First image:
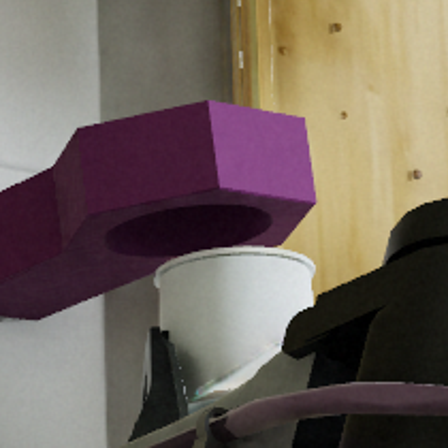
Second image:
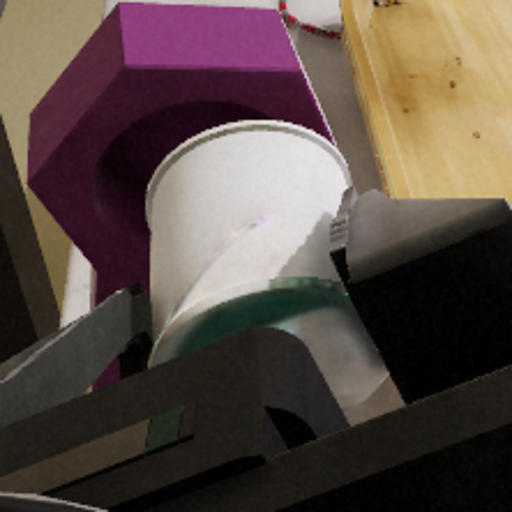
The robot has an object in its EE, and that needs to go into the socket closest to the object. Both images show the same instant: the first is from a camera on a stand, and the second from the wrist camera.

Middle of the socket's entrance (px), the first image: (187, 231)
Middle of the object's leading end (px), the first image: (234, 270)
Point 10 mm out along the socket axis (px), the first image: (191, 262)
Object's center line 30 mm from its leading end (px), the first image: (239, 365)
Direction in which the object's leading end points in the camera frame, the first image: [-0.06, -0.94, 0.33]
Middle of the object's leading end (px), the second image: (249, 198)
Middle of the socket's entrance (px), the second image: (197, 183)
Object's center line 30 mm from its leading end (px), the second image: (265, 301)
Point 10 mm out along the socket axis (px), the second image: (202, 211)
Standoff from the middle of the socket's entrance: 14.0 mm
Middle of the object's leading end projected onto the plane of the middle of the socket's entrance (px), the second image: (239, 159)
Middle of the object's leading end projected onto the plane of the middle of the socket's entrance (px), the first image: (228, 227)
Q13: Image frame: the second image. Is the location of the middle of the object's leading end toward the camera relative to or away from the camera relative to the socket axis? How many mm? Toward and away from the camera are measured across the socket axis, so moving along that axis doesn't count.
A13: Toward, 4.7 mm
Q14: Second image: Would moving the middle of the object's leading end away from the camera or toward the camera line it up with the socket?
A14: Away
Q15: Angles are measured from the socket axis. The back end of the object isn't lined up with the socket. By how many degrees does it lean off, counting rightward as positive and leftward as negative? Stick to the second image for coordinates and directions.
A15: -4°
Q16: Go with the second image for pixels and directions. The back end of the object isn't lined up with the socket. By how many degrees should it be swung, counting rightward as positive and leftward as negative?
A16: +4°
